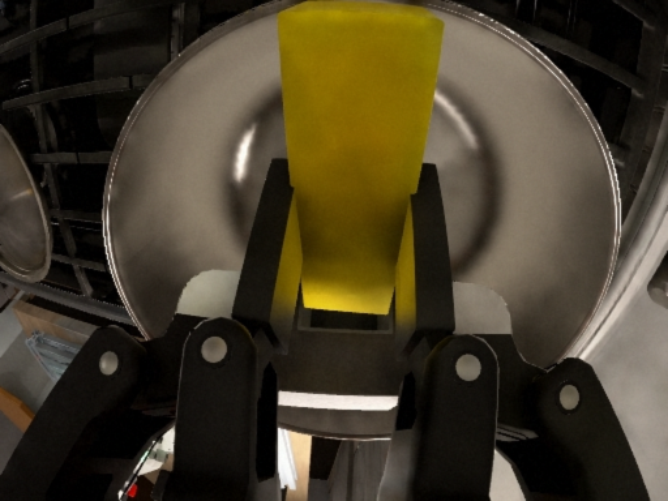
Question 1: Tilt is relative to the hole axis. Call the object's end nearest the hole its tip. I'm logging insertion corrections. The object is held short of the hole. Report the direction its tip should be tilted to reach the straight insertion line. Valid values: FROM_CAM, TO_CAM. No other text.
FROM_CAM
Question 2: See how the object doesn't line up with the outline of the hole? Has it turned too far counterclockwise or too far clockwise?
clockwise
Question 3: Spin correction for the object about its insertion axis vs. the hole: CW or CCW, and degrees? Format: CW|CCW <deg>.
CCW 3.2
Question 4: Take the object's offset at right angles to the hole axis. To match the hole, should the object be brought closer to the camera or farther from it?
Farther
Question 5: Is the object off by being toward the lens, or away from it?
Toward the lens, 2 mm.
